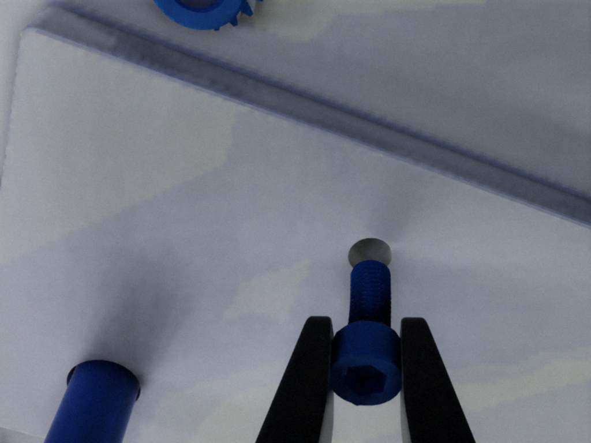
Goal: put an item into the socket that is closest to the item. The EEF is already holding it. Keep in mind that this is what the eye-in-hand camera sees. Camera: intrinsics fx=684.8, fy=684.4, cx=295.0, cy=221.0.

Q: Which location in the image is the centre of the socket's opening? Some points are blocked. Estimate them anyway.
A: [370, 256]

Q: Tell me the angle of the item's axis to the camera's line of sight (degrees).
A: 38

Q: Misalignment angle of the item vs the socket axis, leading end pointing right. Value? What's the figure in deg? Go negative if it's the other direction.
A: 6

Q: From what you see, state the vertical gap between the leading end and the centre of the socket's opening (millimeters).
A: 6.8

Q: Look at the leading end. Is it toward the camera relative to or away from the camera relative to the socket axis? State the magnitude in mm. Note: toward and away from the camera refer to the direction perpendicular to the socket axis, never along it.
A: 0.7 mm toward

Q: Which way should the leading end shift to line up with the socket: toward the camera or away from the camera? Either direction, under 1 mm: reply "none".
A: none

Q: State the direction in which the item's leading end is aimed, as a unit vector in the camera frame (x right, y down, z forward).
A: [0.12, -0.56, 0.82]

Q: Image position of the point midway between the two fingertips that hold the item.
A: [357, 326]

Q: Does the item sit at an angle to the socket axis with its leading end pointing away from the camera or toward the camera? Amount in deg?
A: 1° toward

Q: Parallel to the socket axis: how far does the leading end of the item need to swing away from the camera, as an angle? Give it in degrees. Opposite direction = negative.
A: 1

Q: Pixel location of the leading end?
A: [370, 273]

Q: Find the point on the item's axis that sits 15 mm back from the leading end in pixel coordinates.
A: [368, 325]
